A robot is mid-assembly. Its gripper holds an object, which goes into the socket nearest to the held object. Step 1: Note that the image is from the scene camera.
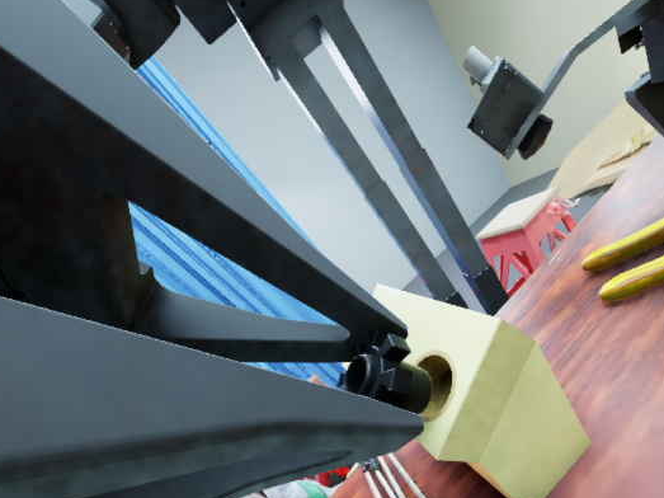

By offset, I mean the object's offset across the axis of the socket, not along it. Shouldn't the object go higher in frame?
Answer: Yes

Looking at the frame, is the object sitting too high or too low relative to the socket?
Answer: Too low
